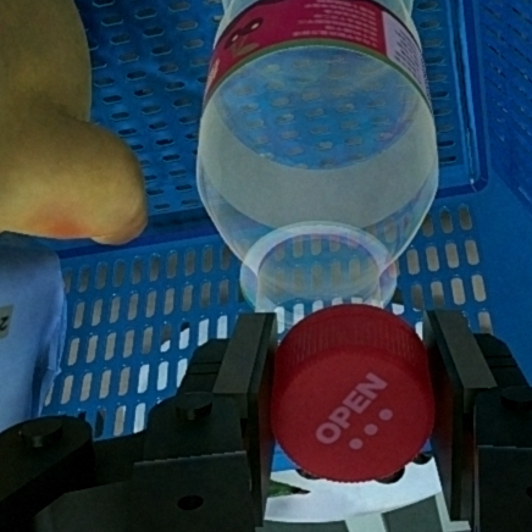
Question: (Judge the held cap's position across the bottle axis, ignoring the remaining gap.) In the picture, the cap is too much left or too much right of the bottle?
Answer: Too much right
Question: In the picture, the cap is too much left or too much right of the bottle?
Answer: Too much right
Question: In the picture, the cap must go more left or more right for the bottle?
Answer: More left
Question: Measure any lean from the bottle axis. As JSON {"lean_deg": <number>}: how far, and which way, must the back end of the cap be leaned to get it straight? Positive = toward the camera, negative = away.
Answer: {"lean_deg": -20}
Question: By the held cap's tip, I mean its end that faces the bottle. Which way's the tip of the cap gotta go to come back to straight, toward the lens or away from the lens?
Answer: Toward
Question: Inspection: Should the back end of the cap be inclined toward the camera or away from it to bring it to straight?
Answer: The back end should be inclined 20° away from the camera.
